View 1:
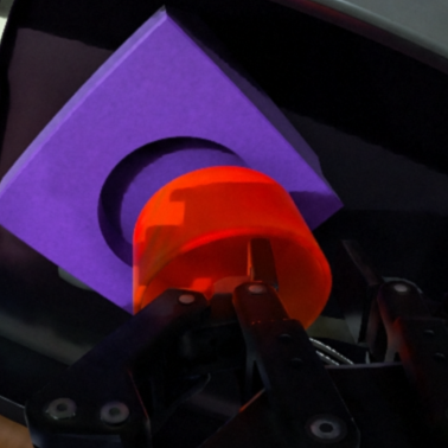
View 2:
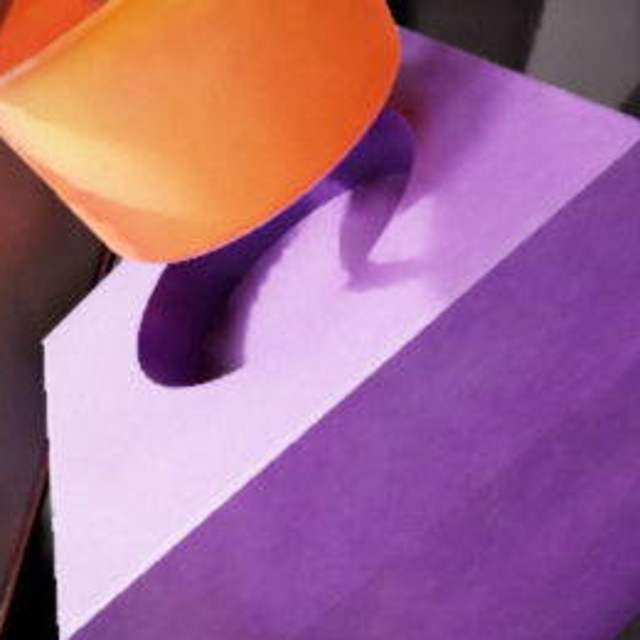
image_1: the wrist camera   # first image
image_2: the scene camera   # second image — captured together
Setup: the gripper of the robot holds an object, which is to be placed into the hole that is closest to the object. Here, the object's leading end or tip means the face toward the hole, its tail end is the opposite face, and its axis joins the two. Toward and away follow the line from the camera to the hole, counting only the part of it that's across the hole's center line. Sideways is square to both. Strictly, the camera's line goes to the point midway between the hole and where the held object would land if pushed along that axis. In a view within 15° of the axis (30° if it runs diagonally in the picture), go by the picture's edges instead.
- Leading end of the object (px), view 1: (215, 232)
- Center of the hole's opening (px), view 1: (180, 214)
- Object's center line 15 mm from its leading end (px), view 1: (223, 262)
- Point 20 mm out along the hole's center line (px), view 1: (185, 246)
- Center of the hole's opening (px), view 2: (262, 242)
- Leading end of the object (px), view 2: (250, 145)
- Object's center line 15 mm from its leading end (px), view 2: (196, 65)
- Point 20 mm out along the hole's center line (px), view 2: (179, 153)
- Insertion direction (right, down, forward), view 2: [0.63, 0.52, 0.58]
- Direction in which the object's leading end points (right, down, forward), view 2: [0.52, 0.56, 0.64]
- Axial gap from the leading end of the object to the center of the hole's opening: 10.7 mm
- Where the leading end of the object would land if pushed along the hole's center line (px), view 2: (290, 192)
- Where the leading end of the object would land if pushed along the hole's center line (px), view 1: (212, 216)
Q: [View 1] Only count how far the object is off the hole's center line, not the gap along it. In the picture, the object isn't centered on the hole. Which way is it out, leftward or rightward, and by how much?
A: Rightward, 10.9 mm
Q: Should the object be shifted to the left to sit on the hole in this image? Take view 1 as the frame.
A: Yes
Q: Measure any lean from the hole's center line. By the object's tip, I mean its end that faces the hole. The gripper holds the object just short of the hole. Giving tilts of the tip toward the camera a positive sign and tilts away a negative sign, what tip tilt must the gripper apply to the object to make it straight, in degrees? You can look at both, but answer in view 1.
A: -7°
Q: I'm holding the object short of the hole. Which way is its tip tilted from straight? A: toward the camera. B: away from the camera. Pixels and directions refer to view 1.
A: A
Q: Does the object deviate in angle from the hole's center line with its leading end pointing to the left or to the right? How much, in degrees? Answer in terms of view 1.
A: 1 degree left
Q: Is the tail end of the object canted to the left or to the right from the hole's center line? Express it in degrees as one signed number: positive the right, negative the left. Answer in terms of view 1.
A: 1
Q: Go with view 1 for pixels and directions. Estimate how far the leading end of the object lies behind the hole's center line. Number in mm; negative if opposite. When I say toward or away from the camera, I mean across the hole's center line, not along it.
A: 3.4
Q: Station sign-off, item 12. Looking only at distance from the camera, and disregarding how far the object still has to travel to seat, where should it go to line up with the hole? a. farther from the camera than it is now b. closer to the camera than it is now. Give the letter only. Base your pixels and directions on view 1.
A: b
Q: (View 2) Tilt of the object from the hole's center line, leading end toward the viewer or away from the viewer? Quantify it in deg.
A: 3 degrees away
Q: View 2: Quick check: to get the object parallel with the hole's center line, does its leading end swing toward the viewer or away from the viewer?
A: Toward
